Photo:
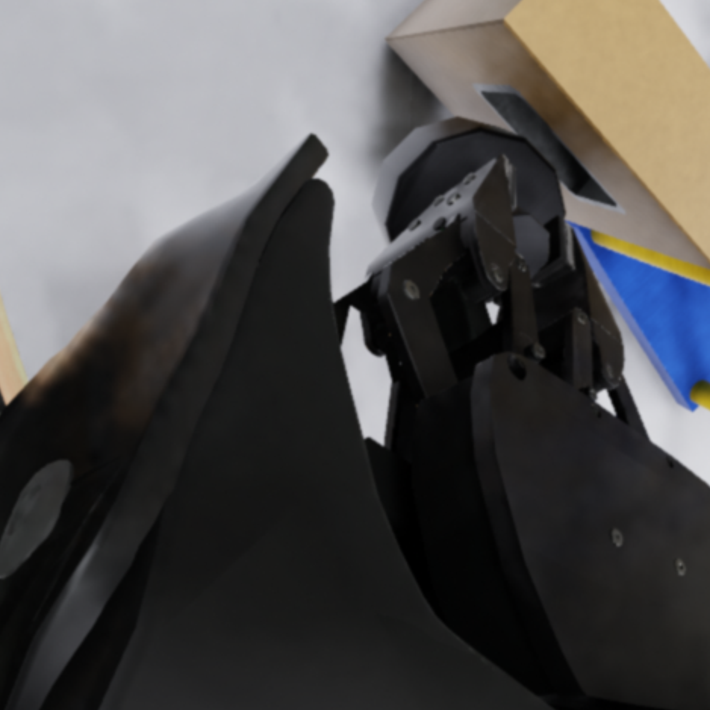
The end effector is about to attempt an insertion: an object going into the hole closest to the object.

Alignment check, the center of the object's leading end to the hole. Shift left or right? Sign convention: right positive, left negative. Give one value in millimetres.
+6.1
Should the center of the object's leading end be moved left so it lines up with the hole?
No
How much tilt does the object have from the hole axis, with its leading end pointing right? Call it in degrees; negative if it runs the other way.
+2
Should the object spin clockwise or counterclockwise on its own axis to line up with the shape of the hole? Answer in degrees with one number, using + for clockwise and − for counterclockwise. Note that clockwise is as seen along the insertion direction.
+2
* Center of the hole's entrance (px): (548, 149)
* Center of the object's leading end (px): (526, 147)
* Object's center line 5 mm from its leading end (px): (516, 158)
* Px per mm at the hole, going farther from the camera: 0.8
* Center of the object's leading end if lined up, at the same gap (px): (539, 159)
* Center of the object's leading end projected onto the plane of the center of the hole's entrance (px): (535, 137)
